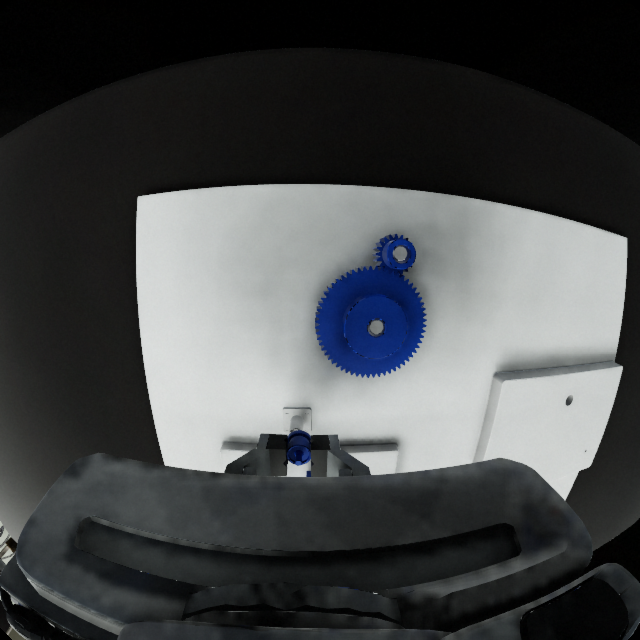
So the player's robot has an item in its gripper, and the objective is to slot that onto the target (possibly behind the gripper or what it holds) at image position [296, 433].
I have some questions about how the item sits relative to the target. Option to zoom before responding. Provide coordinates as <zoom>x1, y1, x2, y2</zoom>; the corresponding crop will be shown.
<zoom>260, 400, 360, 500</zoom>
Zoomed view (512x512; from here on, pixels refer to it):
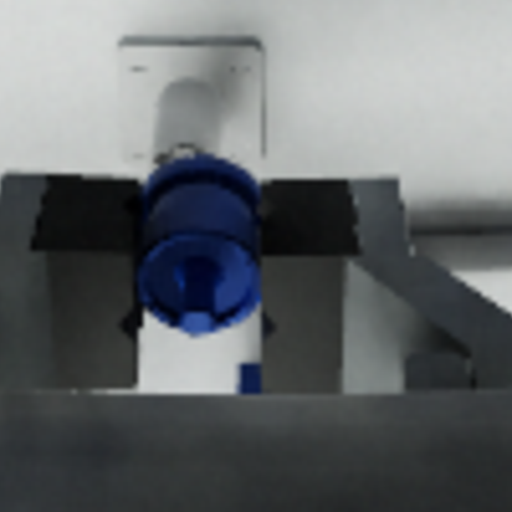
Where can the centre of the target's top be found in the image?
(184, 173)
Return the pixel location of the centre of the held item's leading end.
(202, 208)
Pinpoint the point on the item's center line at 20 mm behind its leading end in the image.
(197, 311)
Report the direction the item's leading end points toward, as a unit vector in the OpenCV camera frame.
[-0.04, -0.16, 0.99]
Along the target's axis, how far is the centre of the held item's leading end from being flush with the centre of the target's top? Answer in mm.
4.8 mm
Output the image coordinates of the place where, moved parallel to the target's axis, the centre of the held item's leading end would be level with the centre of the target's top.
(204, 185)
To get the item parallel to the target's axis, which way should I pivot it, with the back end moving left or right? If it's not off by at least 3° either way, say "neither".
neither
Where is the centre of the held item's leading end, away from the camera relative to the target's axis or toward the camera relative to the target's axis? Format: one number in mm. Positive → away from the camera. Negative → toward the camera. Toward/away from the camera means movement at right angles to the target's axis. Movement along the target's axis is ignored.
+1.5
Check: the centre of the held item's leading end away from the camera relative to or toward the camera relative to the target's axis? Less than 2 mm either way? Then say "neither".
neither
